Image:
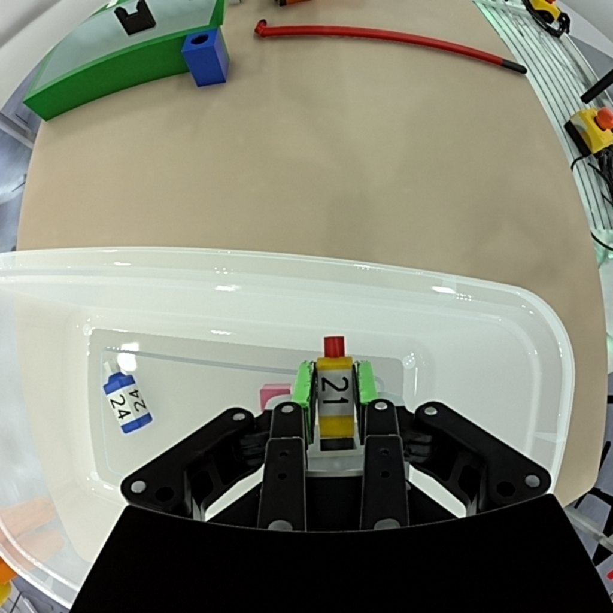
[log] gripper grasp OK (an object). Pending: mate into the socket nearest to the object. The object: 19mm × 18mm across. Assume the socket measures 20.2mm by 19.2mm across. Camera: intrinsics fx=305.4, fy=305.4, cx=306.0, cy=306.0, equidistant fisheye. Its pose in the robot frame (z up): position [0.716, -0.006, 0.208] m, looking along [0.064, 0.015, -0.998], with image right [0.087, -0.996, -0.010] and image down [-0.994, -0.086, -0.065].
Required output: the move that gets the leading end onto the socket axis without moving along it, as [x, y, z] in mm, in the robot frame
[0.1, -0.8, -5.8]

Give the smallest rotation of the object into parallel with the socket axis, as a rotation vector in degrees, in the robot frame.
[1, -5, 1]

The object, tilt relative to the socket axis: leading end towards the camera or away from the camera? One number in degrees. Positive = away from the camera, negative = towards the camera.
-5

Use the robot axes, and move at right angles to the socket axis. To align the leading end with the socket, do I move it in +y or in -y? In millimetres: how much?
-y, 0.8 mm

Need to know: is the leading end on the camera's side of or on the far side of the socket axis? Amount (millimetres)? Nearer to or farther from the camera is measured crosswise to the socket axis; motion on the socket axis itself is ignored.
Camera's side, 5.8 mm

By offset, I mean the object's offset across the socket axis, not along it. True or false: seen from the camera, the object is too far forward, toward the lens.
True

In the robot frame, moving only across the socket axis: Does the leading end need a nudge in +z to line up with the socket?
No

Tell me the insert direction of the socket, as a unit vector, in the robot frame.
[-0.99, -0.13, 0.00]

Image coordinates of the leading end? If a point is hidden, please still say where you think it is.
[336, 437]

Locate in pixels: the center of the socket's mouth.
[337, 444]

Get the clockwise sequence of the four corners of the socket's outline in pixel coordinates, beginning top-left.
[319, 439], [353, 437], [357, 449], [320, 451]

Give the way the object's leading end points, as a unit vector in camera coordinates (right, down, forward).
[0.03, 0.99, -0.15]

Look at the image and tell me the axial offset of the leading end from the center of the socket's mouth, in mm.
6.4 mm

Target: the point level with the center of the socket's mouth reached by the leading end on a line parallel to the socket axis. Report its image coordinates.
[337, 447]

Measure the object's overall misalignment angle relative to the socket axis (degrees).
5 deg
